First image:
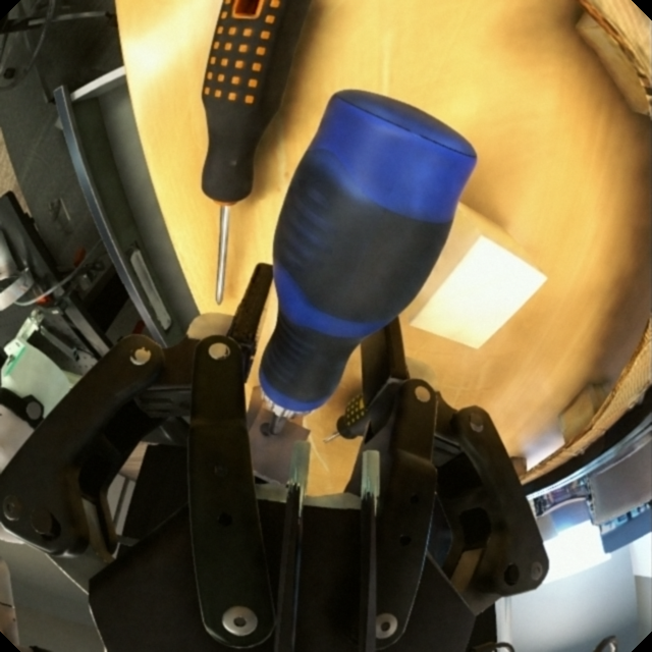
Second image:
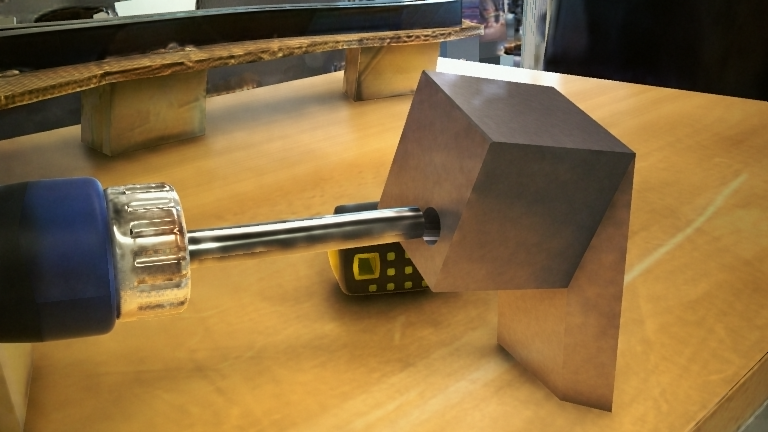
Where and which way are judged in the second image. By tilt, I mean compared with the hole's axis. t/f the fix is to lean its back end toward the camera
true

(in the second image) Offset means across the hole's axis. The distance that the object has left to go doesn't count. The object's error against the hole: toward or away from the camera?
Away

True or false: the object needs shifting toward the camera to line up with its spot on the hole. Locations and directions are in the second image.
True

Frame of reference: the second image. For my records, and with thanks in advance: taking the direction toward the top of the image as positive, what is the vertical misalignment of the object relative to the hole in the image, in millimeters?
+0.9 mm

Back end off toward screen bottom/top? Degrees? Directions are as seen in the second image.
Toward screen bottom, 6.2°

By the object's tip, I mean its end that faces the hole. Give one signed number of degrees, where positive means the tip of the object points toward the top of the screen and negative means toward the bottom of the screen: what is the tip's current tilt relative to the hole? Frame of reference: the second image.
6.2
